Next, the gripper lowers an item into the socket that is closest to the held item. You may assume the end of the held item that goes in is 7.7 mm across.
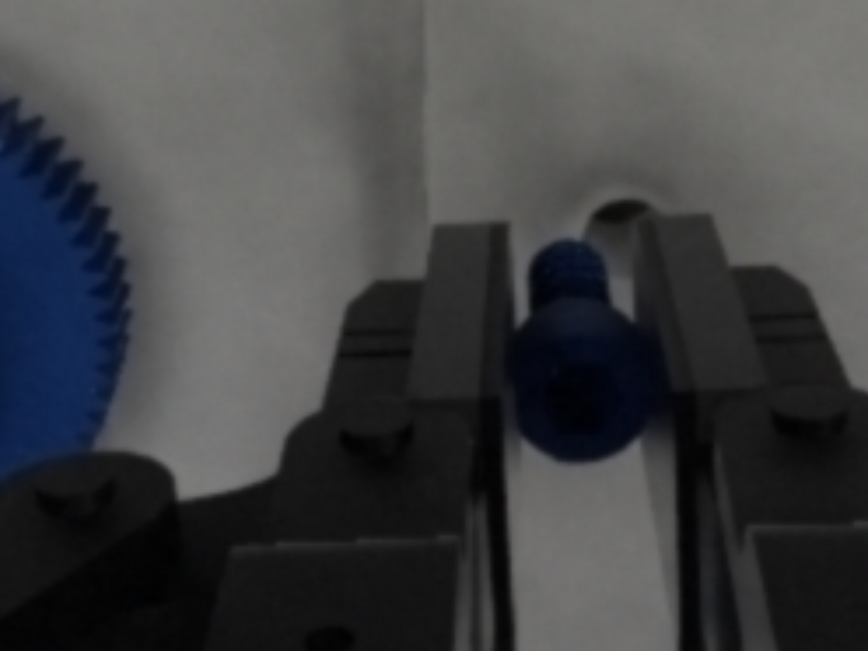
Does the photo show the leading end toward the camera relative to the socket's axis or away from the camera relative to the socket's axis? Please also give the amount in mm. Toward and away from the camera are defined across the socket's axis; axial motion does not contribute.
2.4 mm toward

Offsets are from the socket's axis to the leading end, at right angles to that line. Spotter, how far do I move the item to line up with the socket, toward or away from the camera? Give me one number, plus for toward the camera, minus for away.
-2.4 mm

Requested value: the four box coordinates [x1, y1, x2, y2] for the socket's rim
[582, 201, 670, 280]

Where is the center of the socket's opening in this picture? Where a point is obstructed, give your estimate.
(626, 241)

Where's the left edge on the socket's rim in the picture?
(582, 247)

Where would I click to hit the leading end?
(566, 275)

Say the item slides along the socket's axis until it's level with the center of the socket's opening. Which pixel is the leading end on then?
(561, 229)

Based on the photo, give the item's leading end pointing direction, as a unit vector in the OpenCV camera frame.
[-0.01, -0.30, 0.96]

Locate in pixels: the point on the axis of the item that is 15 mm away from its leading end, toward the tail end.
(574, 341)

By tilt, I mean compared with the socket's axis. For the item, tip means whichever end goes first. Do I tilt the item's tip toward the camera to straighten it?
Yes.

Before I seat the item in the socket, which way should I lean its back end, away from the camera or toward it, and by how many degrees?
Away from the camera, by 5 degrees.

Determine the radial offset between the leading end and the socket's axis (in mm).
6.8
